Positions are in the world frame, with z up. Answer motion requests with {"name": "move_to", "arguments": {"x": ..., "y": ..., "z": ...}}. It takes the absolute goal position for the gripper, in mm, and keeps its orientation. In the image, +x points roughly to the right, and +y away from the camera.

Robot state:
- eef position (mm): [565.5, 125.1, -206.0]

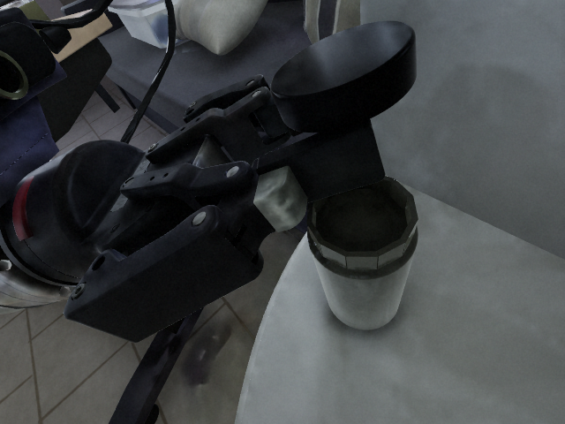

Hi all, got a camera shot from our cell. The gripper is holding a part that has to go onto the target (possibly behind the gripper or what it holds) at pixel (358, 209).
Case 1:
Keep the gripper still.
{"name": "move_to", "arguments": {"x": 565.5, "y": 125.1, "z": -206.0}}

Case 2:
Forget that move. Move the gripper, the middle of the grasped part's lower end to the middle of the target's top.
{"name": "move_to", "arguments": {"x": 565.5, "y": 96.9, "z": -236.7}}
